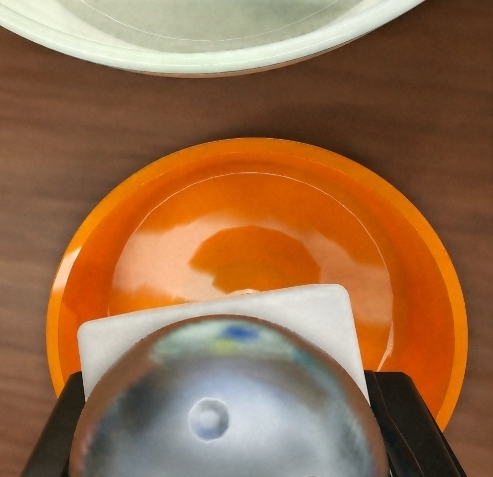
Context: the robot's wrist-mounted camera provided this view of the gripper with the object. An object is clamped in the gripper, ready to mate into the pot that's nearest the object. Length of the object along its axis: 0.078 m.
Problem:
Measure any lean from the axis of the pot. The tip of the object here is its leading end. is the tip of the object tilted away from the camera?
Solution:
yes

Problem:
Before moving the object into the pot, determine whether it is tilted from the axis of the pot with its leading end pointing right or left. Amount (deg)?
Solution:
right, 1 degree

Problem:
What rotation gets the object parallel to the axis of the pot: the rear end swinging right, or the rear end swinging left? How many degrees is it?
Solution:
right, 1 degree

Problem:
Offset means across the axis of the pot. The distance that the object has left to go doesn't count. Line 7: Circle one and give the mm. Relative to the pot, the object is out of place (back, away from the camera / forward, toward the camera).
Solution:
Back, away from the camera, 0.7 mm

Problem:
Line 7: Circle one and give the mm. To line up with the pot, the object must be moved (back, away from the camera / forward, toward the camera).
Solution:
Forward, toward the camera, 0.7 mm
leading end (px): (240, 390)
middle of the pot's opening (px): (250, 349)
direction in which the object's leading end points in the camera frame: [0.12, 0.13, 0.98]
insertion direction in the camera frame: [0.10, -0.20, 0.97]
